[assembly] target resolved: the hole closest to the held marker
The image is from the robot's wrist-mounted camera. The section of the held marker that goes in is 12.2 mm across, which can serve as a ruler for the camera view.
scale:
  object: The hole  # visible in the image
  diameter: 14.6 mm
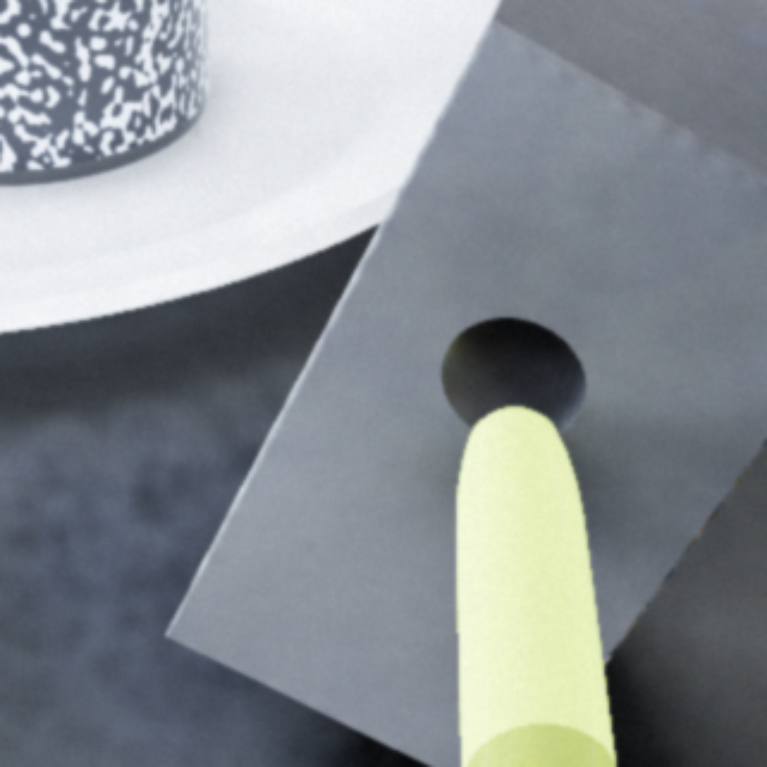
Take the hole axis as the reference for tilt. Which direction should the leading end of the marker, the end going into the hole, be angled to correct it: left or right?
right
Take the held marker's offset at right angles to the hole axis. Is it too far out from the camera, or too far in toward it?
Too far out from the camera, 5.2 mm.
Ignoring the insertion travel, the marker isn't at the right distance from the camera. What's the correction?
Bring it closer to the camera.
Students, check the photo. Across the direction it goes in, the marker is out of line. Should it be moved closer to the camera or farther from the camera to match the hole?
Closer
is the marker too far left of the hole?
no
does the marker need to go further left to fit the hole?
yes
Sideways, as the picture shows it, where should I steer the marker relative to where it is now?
Further left
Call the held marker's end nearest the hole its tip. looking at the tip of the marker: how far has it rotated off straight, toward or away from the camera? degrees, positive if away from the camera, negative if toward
+4°
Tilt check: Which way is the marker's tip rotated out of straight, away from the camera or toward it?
The tip is rotated 4° away from the camera.
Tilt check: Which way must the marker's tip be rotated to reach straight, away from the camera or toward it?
The tip must be rotated 4° toward the camera.
